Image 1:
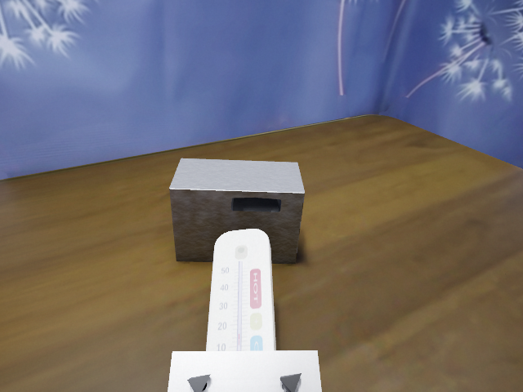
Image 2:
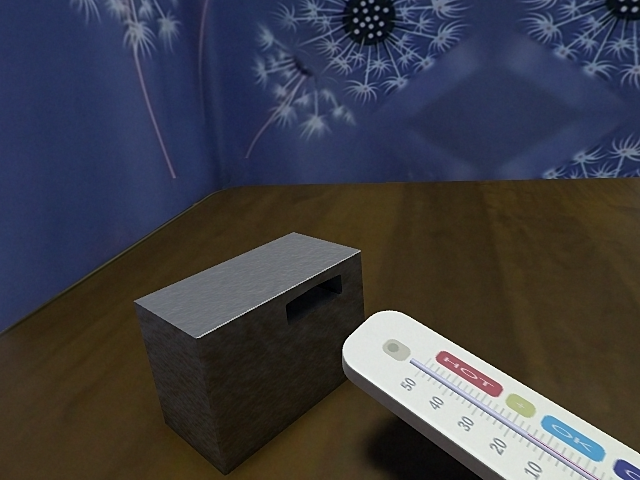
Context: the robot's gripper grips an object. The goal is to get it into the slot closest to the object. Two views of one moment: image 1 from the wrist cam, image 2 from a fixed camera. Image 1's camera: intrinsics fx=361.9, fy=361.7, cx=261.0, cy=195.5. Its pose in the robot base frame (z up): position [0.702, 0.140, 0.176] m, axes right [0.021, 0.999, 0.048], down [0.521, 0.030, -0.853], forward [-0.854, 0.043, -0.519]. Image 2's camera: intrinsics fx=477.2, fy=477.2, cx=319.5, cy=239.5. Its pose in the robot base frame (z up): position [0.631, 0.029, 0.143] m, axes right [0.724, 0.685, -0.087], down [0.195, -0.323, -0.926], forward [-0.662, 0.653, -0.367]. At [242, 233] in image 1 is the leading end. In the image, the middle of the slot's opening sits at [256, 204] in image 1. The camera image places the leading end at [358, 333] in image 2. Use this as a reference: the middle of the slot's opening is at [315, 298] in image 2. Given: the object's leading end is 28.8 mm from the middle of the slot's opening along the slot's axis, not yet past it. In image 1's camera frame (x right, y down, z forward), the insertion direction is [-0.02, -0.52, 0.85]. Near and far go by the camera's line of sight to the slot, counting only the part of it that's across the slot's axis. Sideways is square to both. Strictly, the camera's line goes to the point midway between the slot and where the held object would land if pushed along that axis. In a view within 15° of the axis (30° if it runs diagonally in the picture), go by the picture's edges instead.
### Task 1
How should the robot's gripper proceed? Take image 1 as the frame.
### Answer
Tilt the object's rear end 14° closer to the camera, pivoting on its leading end. Roll it 11° clockwise, as seen from its rear end. Shift the object 7.8 mm right and 1.6 mm closer to the camera. Then slide it straight in.
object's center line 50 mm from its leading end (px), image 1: [241, 315]
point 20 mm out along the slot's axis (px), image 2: [353, 312]
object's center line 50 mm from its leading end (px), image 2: [488, 419]
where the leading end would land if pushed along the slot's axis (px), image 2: [302, 309]
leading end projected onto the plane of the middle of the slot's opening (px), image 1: [243, 206]
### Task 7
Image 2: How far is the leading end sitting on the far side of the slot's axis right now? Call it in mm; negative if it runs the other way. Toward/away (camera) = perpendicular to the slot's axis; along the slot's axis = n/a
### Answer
-4.9
